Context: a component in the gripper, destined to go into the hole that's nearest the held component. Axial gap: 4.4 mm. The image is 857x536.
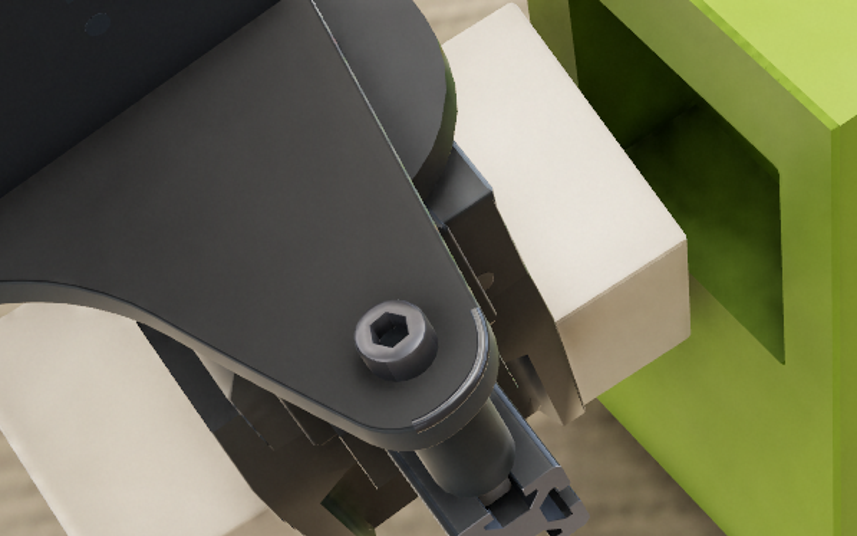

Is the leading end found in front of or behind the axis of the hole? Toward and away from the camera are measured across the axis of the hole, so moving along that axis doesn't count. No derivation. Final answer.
Behind

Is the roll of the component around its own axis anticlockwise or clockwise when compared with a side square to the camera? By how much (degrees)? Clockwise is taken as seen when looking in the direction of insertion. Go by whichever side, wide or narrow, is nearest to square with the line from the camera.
Anticlockwise, 20°

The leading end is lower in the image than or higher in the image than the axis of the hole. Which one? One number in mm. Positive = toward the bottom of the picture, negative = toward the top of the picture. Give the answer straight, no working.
-3.6

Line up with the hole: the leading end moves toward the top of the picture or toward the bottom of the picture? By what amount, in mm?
Down, 3.6 mm

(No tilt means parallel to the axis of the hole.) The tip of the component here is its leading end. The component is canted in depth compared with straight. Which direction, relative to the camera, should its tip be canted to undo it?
Away from the camera

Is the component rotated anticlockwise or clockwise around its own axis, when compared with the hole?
Clockwise

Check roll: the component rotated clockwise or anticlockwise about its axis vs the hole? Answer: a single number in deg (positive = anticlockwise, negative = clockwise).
-15

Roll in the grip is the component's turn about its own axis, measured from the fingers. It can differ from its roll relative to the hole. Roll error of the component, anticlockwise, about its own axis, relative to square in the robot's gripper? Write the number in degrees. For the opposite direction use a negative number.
-15

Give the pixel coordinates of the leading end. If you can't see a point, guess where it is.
[609, 171]

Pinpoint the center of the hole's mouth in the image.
[676, 171]

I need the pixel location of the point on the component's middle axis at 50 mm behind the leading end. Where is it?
[177, 444]

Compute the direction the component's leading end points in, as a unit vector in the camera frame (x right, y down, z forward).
[0.83, -0.54, 0.13]

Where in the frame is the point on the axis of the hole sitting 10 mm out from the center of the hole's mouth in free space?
[595, 224]

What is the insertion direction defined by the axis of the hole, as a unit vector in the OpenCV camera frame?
[0.80, -0.54, 0.26]

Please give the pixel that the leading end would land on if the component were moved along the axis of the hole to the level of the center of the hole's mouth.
[644, 148]
